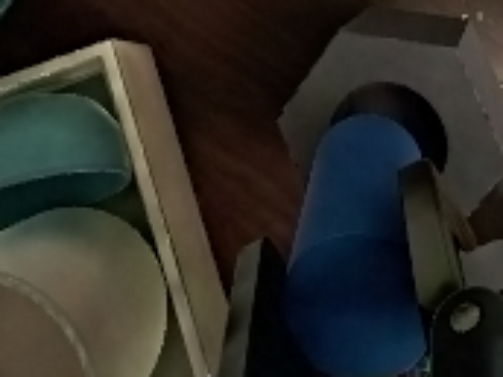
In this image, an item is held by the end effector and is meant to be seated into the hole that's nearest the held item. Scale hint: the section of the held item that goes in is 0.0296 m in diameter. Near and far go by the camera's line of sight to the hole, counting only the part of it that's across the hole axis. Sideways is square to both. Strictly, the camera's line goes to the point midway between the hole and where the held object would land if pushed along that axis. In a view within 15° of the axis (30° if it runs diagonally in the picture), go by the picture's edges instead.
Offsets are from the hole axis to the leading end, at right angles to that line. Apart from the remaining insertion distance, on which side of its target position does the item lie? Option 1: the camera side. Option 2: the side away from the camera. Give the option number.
2
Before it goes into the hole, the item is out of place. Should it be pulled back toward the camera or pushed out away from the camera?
Pulled back
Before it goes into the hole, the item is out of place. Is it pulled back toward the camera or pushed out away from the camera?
Pushed out
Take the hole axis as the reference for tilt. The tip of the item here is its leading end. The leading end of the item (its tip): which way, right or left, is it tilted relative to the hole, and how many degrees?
Left, 11.2°
